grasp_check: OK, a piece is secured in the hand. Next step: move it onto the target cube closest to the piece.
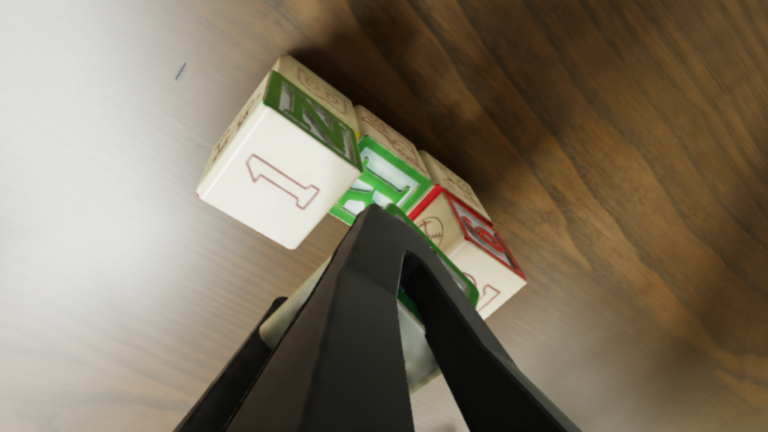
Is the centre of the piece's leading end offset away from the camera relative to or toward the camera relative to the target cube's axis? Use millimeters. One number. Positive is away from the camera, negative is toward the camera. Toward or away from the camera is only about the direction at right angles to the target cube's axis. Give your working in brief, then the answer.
Leading end at x=395, y=282, target cube at x=372, y=192
Gap along the axis ≈ 46.7 mm
Pushed straight on, it lands at x=373, y=191
Its miss has a component of 1.2 px toward the camera
Scale that way ≈ 2.63 px/mm
Offset = 1.2 / 2.63 = 0.5 mm
Final answer: -0.5
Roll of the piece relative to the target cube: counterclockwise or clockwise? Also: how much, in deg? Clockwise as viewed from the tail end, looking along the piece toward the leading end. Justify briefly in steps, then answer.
Across its leading end, its midline runs from x=353, y=239 to x=436, y=324
Matched to the target cube, that would run from x=352, y=240 to x=438, y=323
So it's rolled about 2° clockwise
Final answer: 2° clockwise
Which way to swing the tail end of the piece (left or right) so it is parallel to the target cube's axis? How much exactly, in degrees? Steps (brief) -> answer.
Leading end at x=395, y=282
10 mm back along its center line: x=382, y=300
If it were straight, that would be at x=401, y=310
The difference has a component of 16.6 px left
At about 4.37 px/mm, that's 16.6 / 4.37 = 3.8 mm
Its tail end leans asin(3.8 / 10) = 22° that way, so its leading end points right
Final answer: 22° right
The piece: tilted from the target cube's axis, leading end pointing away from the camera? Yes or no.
Yes
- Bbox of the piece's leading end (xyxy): [318, 200, 481, 355]
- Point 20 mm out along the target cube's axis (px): x=380, y=225
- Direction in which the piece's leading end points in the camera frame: [0.31, -0.29, 0.90]
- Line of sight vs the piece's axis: 30°
